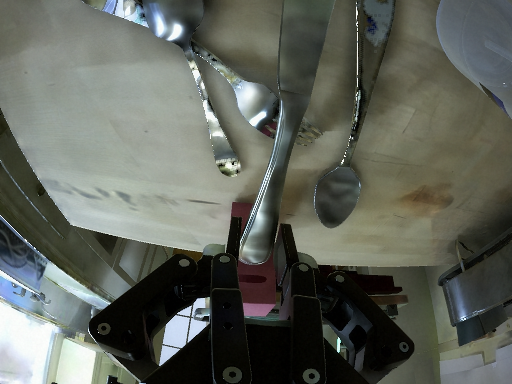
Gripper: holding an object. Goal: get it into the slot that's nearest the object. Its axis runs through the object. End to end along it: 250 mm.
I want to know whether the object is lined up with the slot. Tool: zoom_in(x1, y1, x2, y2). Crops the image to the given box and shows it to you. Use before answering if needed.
zoom_in(190, 160, 320, 290)
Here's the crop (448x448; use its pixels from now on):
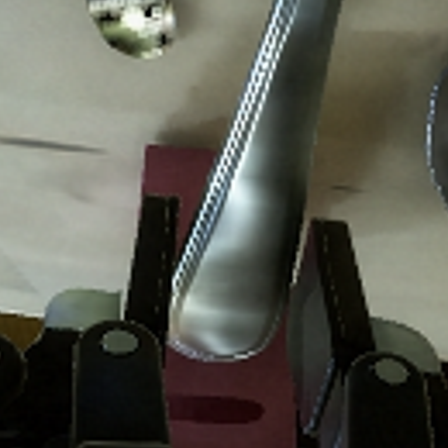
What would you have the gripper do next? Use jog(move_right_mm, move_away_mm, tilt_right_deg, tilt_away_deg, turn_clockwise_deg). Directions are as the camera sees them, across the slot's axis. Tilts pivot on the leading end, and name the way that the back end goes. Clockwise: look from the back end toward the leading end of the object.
jog(2.3, -6.9, 0, -10, 0)
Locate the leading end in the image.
(211, 355)
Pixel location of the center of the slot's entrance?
(207, 409)
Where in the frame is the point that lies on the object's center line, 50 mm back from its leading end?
(254, 196)
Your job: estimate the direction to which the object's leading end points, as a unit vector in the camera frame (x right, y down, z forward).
[-0.16, 0.76, 0.63]
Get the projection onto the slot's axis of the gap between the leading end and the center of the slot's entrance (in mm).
14.9 mm
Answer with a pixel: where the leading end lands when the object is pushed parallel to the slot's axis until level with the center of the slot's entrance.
(205, 380)
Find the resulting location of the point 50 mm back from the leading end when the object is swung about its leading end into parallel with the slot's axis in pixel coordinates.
(240, 237)
